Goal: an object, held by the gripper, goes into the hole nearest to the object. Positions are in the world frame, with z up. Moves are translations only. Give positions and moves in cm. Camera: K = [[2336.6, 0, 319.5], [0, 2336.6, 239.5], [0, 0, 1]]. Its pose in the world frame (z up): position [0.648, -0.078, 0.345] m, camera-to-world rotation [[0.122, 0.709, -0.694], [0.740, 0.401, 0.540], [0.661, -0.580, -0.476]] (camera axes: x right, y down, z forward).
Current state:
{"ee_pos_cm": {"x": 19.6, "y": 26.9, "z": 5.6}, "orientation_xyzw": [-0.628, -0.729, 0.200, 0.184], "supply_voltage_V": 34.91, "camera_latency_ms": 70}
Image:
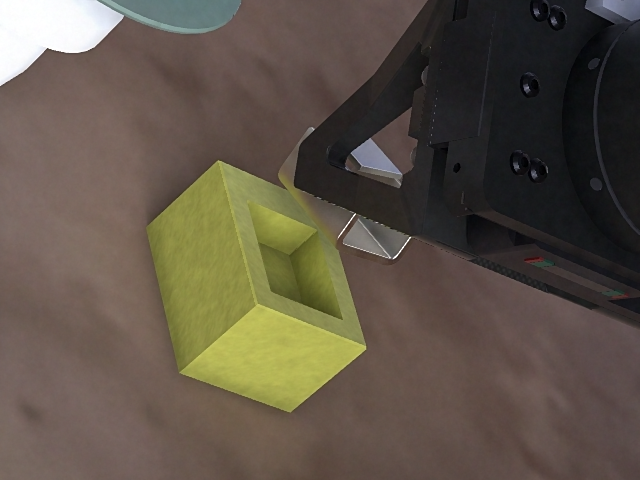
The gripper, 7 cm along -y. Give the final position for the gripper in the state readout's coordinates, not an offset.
{"x": 19.6, "y": 19.9, "z": 5.6}
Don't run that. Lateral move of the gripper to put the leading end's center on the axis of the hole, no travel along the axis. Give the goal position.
{"x": 19.6, "y": 27.0, "z": 5.6}
